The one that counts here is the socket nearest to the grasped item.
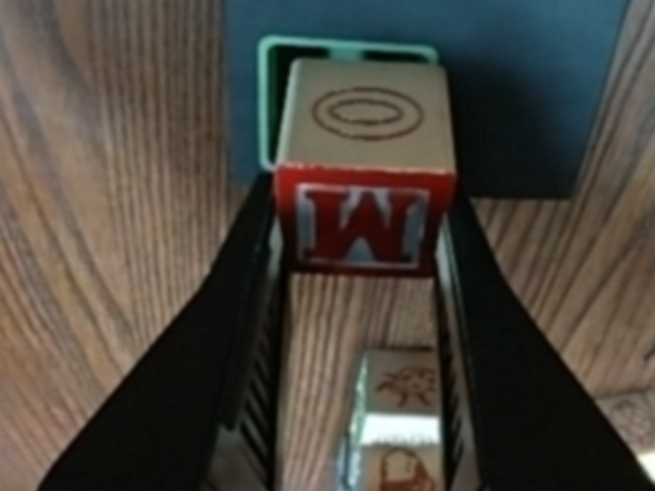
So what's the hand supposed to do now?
Tilt the grasped item's back end 4° to the near side, pivoting on its leading end. Shift the grasped item 4.6 mm left. Then push it straight in.
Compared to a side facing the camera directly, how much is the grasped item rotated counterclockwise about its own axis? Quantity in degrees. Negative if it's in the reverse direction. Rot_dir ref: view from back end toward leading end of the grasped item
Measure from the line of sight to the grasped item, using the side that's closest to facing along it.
-1
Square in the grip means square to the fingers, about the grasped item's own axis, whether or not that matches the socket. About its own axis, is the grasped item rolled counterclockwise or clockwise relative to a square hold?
Clockwise
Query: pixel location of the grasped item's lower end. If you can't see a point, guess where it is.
(366, 116)
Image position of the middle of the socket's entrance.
(344, 113)
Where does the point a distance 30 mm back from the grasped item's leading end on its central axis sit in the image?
(362, 228)
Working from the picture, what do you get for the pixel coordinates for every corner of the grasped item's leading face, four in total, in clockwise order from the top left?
(292, 55), (446, 62), (431, 170), (294, 164)
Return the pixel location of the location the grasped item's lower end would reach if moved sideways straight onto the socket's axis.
(343, 116)
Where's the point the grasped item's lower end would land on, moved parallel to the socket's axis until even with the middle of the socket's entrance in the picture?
(366, 113)
